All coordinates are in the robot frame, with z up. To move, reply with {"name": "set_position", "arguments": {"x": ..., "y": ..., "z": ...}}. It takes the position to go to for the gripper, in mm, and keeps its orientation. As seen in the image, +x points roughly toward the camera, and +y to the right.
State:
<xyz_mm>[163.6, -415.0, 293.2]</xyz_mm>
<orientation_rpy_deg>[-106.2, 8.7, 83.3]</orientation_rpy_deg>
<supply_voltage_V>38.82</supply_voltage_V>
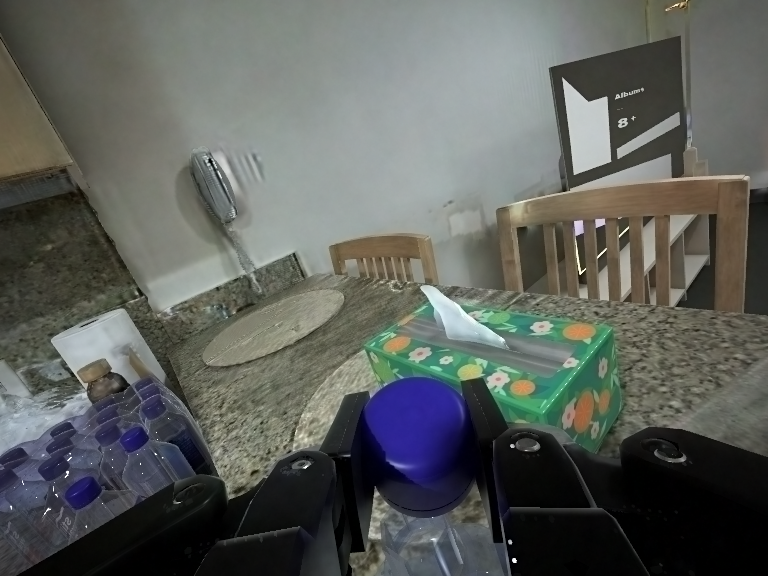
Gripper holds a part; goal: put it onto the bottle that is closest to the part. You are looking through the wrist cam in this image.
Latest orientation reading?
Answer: [-106.2, 8.7, 83.3]
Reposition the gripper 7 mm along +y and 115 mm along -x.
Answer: {"name": "set_position", "arguments": {"x": 48.6, "y": -408.0, "z": 293.2}}
